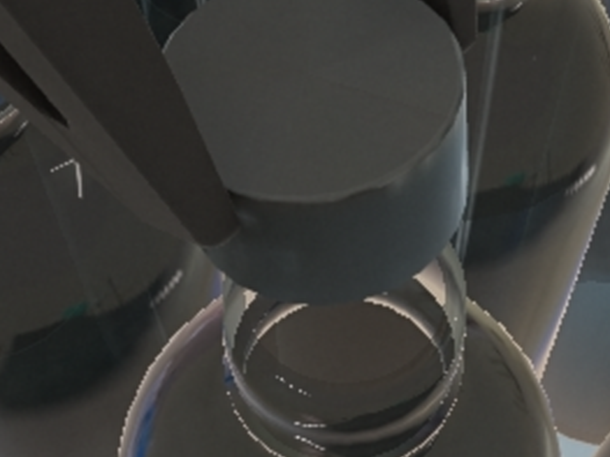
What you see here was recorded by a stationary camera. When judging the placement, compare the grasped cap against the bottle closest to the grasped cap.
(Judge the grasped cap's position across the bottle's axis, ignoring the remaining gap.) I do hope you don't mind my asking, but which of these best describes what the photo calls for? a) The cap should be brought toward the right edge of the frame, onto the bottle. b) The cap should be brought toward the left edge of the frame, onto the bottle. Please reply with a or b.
a
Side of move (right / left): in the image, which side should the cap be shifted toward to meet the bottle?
Right
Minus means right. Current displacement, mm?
1.7 mm
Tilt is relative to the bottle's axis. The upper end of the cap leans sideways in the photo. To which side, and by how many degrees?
Left, 6°
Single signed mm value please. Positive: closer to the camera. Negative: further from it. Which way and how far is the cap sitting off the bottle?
-9.3
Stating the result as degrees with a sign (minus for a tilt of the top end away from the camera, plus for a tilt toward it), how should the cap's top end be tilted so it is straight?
+4°
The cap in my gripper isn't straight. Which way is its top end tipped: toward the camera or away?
Away from the camera.
